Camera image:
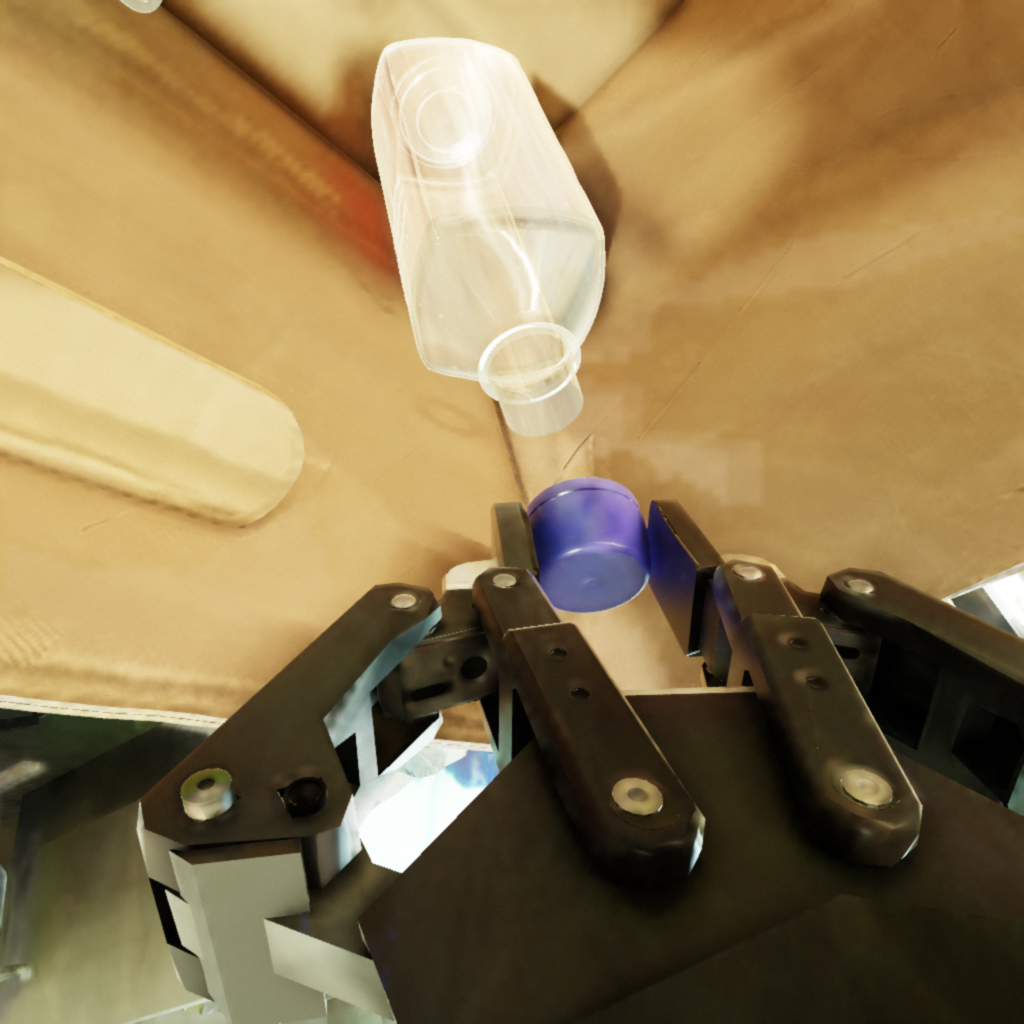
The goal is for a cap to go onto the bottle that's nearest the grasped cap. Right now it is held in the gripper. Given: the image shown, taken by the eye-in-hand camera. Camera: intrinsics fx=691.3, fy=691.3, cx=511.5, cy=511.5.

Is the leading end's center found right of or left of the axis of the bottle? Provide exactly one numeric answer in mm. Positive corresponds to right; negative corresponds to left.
+0.1

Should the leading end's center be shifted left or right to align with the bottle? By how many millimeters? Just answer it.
0.1 mm left

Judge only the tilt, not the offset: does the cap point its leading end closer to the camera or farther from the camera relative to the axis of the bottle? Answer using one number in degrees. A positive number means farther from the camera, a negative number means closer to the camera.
+9

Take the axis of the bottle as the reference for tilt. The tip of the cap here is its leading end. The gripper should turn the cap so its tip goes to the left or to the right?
So the tip goes to the left.

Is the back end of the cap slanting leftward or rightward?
It slants leftward.
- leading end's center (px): (580,515)
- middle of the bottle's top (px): (544,410)
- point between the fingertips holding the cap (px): (585,533)
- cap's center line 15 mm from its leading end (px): (588,561)
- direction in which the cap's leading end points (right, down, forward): [-0.06, -0.75, 0.66]
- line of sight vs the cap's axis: 50 degrees
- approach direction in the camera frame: [-0.22, -0.81, 0.55]
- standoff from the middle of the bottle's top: 36.9 mm
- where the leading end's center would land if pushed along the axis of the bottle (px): (545,412)
